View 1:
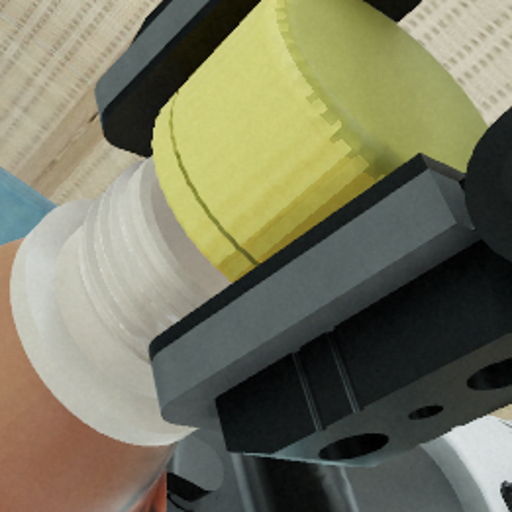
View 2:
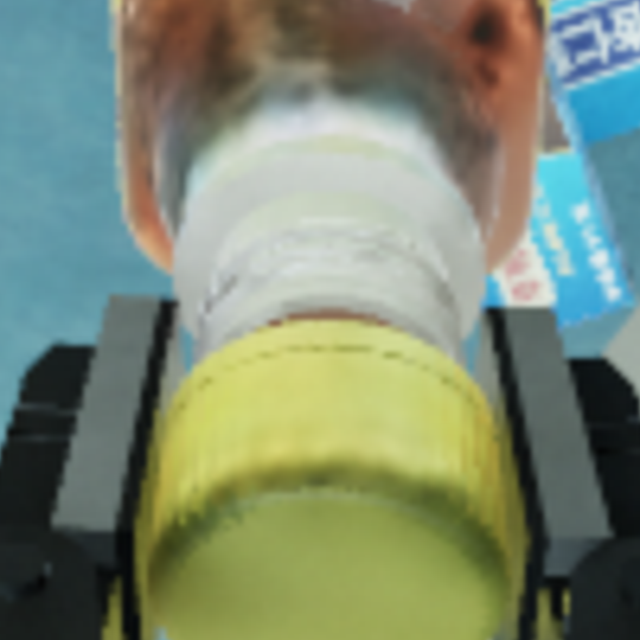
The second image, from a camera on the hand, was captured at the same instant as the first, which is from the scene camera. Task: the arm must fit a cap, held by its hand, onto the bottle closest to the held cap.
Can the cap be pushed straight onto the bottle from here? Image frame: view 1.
Yes. It's lined up and straight, so guide it straight on.
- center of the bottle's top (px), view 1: (224, 230)
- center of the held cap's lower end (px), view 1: (260, 200)
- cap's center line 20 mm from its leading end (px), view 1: (386, 89)
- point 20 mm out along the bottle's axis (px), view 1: (344, 130)
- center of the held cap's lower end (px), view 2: (329, 440)
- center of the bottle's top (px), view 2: (329, 396)
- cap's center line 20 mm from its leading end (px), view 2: (329, 600)
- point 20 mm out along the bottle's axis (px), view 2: (328, 540)
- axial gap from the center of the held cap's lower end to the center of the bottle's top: 7 mm
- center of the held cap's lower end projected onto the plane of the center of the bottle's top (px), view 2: (329, 397)
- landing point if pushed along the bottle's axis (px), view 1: (224, 230)
